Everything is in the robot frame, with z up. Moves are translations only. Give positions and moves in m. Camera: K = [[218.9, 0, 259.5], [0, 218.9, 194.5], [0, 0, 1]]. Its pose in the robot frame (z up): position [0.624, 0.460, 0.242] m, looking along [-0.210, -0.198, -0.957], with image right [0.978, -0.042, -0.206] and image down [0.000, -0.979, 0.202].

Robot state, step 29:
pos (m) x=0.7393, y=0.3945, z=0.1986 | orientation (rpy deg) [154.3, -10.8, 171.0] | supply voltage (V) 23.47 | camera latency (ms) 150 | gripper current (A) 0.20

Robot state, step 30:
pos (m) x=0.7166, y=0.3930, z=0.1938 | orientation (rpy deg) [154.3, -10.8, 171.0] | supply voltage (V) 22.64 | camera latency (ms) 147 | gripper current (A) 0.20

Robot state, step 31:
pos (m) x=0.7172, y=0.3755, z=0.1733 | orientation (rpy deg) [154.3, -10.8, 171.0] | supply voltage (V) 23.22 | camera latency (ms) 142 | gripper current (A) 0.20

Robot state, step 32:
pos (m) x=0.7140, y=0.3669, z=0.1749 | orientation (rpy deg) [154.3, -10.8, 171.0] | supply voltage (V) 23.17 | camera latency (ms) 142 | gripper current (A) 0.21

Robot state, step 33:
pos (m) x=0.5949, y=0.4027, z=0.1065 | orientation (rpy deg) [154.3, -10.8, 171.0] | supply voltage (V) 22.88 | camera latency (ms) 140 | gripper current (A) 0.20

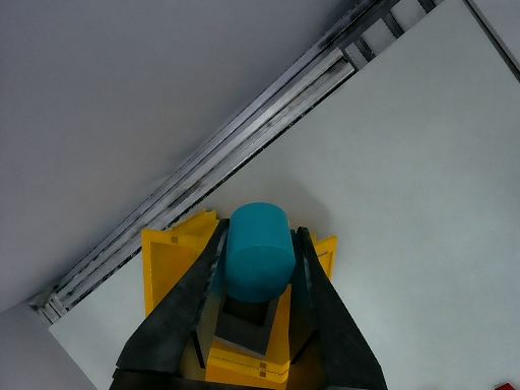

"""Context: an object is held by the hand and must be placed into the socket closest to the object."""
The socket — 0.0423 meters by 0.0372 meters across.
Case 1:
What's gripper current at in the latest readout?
0.20 A

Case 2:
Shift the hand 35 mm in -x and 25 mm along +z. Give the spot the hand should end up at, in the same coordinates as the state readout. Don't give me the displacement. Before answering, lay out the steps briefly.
Now at x=0.5949, y=0.4027, z=0.1065
Move by x=-0.0350, y=0.0000, z=0.0250
x: 0.5949 - 0.0350 = 0.5599
y: 0.4027 + 0.0000 = 0.4027
z: 0.1065 + 0.0250 = 0.1315
Answer: x=0.5599, y=0.4027, z=0.1315

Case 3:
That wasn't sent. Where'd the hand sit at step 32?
x=0.7140, y=0.3669, z=0.1749
